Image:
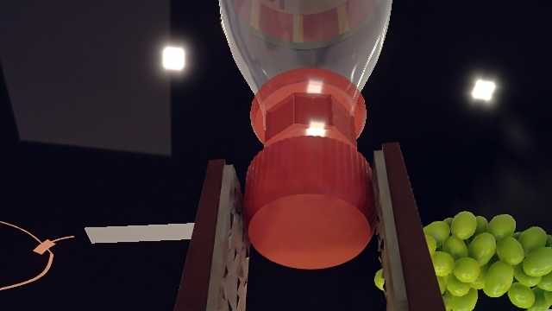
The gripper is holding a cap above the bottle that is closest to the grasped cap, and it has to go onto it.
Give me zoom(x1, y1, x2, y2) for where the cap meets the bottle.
zoom(200, 10, 420, 230)
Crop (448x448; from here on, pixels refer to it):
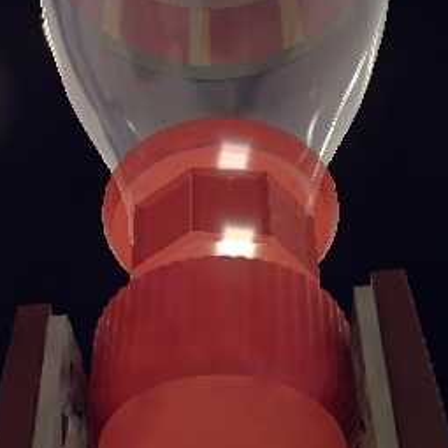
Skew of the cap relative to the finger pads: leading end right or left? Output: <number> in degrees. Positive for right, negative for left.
1
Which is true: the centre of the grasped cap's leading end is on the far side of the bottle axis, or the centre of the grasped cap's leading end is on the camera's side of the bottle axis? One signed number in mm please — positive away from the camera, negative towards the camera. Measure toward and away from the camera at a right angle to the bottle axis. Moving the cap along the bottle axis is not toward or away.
-2.2
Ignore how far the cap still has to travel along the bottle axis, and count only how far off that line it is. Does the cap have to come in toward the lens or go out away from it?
out
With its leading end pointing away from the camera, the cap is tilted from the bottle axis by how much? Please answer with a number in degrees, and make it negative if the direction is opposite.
0
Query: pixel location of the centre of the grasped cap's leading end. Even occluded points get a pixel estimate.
[222, 348]
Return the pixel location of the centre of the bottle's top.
[222, 303]
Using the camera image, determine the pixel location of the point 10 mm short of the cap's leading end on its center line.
[222, 414]
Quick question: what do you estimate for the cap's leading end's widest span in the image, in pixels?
257
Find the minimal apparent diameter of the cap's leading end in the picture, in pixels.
174
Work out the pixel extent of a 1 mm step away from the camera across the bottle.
5.7
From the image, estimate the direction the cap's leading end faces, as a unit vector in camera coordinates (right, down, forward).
[0.04, -0.70, 0.71]
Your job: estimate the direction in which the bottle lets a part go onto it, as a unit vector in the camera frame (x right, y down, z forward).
[0.02, -0.70, 0.72]
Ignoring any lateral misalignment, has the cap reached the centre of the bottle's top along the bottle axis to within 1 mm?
No
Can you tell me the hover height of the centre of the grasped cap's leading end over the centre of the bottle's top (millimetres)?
9.8
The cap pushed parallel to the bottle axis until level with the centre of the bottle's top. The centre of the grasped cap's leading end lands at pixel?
[220, 290]
